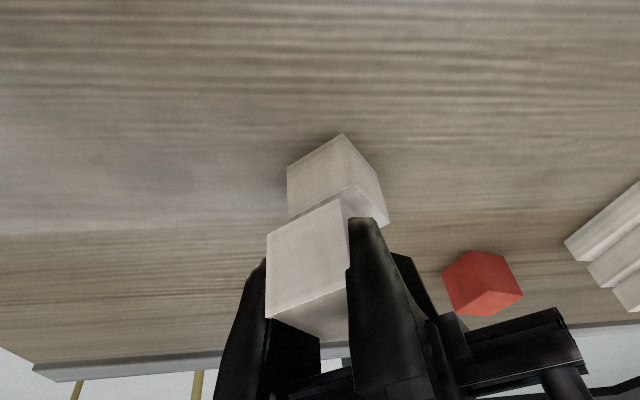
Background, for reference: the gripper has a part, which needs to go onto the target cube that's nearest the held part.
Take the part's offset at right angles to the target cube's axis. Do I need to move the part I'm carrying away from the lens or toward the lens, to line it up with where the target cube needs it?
I need to move it away from the lens.
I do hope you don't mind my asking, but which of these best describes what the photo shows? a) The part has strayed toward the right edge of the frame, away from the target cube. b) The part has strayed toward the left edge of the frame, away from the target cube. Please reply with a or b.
b
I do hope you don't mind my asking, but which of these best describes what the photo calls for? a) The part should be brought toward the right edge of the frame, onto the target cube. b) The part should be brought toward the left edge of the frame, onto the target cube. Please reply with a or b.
a
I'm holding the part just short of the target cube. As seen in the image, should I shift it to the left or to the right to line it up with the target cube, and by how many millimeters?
To the right, 6.0 mm
